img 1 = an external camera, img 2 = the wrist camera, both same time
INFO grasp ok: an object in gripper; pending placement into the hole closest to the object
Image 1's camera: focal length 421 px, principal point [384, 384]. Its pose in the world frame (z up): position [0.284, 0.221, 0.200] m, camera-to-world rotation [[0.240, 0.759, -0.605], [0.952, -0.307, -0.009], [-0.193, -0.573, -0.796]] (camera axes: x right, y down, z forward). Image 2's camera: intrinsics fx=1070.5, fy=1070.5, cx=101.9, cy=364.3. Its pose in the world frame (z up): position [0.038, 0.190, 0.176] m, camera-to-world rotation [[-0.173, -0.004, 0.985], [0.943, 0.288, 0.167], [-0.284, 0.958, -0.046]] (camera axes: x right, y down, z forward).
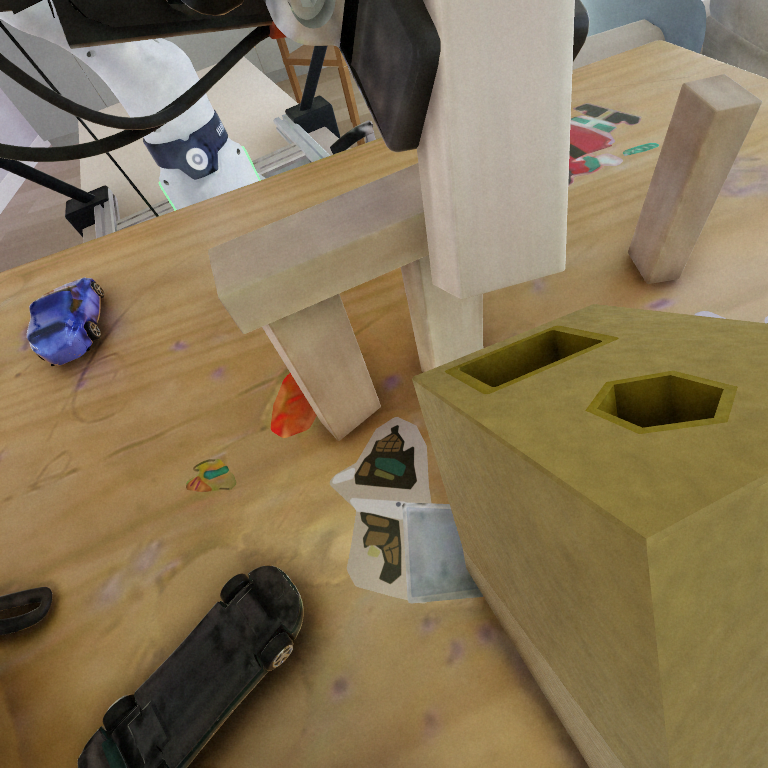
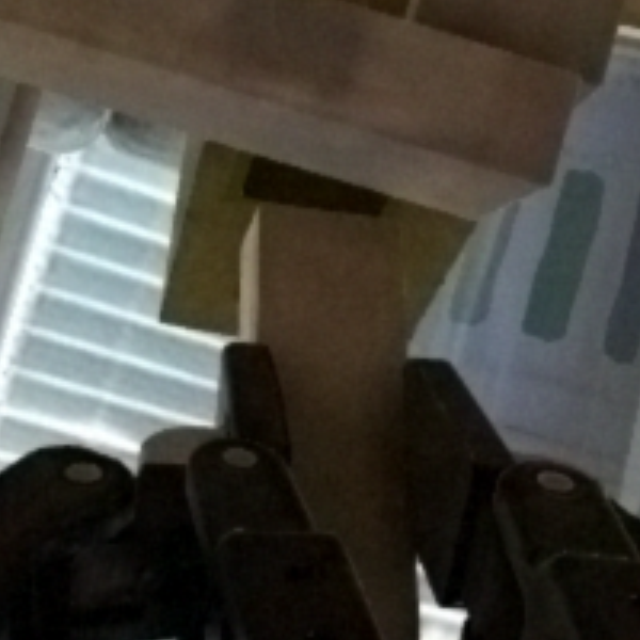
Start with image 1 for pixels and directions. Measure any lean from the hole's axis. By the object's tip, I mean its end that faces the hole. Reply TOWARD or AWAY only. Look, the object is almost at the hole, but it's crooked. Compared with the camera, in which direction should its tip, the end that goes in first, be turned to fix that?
TOWARD
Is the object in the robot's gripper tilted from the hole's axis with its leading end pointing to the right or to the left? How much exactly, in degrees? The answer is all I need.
9° left
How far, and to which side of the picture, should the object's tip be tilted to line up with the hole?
9° to the right
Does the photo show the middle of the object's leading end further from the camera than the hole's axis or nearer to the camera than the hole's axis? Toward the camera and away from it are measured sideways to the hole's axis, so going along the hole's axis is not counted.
further
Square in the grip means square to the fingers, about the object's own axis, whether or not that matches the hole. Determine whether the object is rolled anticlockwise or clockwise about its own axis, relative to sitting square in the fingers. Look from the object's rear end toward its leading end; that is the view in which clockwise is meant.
clockwise
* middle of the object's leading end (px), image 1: [496, 278]
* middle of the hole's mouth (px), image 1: [526, 355]
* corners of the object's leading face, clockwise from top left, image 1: [431, 285], [525, 260], [566, 271], [461, 301]
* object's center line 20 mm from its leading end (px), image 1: [492, 179]
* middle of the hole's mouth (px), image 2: [320, 178]
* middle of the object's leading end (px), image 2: [319, 232]
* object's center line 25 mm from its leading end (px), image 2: [320, 360]
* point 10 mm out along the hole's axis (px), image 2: [319, 216]
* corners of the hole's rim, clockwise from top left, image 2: [260, 131], [407, 158], [377, 221], [240, 196]
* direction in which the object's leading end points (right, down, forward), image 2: [0.08, -0.90, 0.42]
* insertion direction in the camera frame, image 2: [0.14, -0.81, 0.57]
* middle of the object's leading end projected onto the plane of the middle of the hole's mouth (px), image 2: [322, 160]
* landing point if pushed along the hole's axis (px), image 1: [511, 353]
